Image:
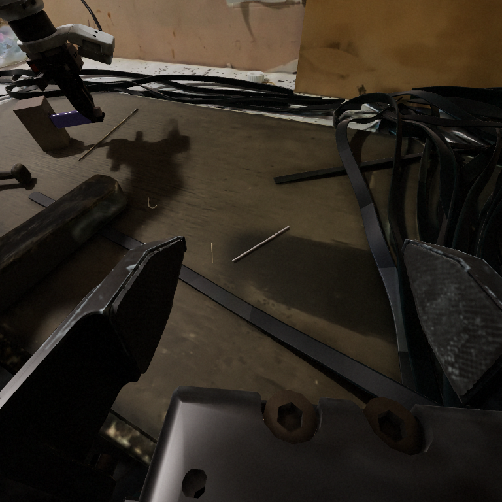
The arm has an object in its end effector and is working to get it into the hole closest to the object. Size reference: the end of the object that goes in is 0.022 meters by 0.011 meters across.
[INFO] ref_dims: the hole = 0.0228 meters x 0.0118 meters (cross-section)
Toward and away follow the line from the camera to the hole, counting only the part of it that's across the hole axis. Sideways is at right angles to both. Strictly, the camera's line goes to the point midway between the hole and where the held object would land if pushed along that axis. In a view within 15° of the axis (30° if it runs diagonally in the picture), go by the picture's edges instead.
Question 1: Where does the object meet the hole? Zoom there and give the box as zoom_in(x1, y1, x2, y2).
zoom_in(30, 80, 130, 180)
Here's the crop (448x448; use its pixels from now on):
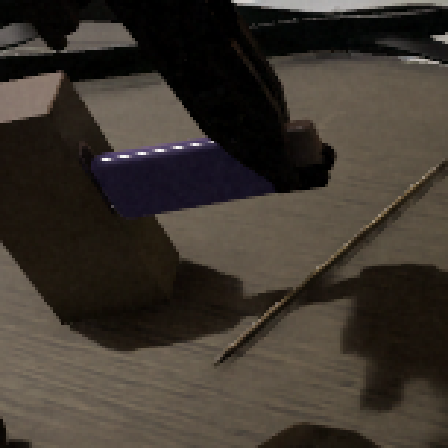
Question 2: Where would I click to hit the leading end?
(105, 188)
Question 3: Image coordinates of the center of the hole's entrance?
(102, 179)
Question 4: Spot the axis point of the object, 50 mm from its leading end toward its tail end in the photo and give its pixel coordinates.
(241, 165)
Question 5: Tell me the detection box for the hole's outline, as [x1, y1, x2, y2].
[81, 146, 121, 211]
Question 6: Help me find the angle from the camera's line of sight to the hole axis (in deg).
71°
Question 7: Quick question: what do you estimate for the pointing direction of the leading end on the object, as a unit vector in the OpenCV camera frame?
[-0.97, 0.23, -0.10]
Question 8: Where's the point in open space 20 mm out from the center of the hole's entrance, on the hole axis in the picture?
(157, 168)
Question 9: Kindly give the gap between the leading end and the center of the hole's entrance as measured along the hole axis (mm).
1.6 mm
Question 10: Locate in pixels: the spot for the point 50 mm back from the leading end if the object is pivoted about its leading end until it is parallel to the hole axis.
(242, 161)
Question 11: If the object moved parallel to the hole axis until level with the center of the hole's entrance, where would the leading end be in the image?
(101, 189)
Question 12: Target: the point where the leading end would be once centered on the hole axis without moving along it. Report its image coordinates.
(106, 178)
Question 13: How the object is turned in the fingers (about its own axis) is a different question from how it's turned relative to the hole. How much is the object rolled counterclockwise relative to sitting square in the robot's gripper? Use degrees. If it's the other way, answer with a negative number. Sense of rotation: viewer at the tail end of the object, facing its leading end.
-3
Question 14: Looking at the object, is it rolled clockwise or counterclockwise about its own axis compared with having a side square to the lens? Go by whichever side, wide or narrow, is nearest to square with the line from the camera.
counterclockwise
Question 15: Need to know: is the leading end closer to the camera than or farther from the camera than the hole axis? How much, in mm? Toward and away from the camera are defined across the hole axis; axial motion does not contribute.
Unclear from this view: somewhere between 16.0 mm closer and 3.0 mm closer. I'd look again from closer, or from another side.
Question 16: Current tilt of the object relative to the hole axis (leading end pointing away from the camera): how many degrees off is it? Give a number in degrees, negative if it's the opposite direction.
4
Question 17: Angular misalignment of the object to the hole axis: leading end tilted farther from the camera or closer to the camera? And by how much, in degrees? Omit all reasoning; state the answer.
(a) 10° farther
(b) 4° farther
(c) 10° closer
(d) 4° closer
b
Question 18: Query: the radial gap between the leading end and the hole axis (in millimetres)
6.9 mm
